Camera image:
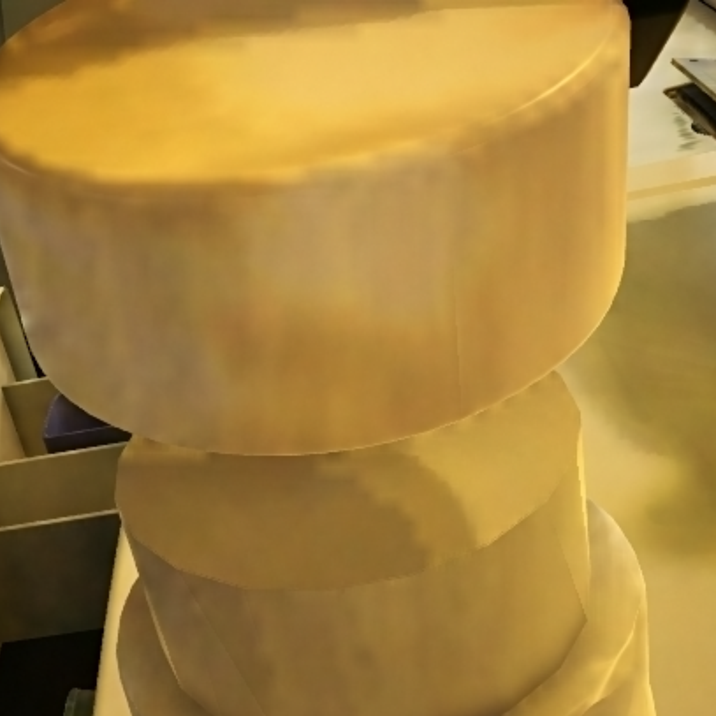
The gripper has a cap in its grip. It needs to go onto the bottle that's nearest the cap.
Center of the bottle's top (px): (338, 434)
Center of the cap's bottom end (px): (315, 271)
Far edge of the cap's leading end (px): (291, 144)
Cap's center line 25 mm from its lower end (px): (284, 43)
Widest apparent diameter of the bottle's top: 472 px
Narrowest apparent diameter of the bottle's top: 258 px
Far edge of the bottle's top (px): (319, 327)
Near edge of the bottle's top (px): (366, 586)
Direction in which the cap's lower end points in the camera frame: [0.17, 0.77, 0.62]
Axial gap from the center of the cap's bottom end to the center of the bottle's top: 24 mm
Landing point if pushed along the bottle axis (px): (348, 455)

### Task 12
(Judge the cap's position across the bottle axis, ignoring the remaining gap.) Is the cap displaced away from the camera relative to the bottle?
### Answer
No

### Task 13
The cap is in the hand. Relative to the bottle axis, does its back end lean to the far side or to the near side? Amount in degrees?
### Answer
Near side, 7°

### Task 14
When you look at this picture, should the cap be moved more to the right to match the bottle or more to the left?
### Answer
left

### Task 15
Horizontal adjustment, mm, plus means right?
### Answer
-1 mm

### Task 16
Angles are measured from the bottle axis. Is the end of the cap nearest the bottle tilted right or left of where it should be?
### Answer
left

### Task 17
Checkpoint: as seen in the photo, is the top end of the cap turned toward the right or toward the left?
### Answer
right
